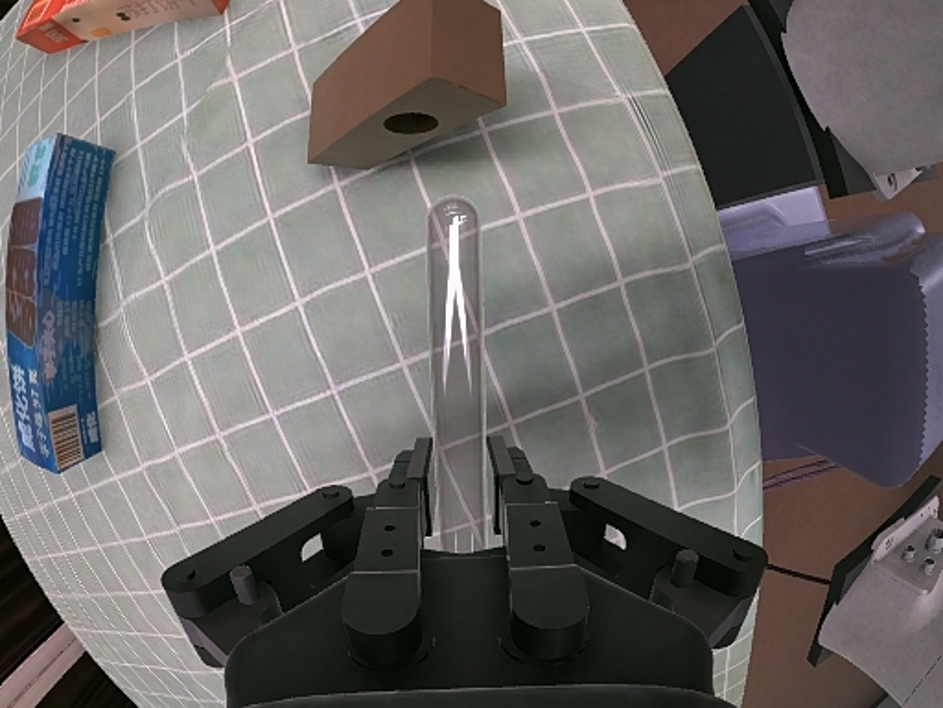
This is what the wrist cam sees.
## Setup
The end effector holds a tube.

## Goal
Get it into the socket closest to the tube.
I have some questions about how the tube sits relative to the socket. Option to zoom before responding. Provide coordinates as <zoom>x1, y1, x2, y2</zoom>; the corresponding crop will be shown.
<zoom>220, 70, 570, 420</zoom>
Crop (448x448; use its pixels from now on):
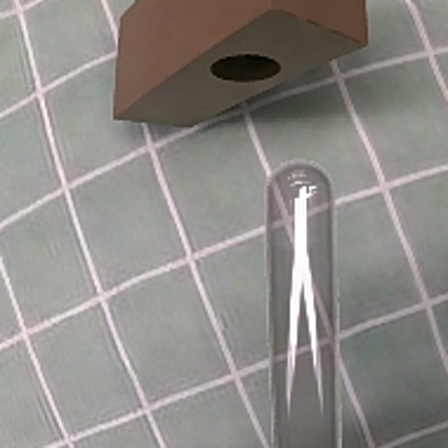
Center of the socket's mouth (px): (245, 69)
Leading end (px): (299, 160)
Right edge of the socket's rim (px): (281, 68)
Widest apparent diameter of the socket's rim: 71 px
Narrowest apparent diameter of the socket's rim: 27 px
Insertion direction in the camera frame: [-0.03, -0.99, -0.15]
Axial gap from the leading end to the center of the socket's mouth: 28.3 mm
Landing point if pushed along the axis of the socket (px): (297, 67)
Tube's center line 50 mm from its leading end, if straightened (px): (303, 341)
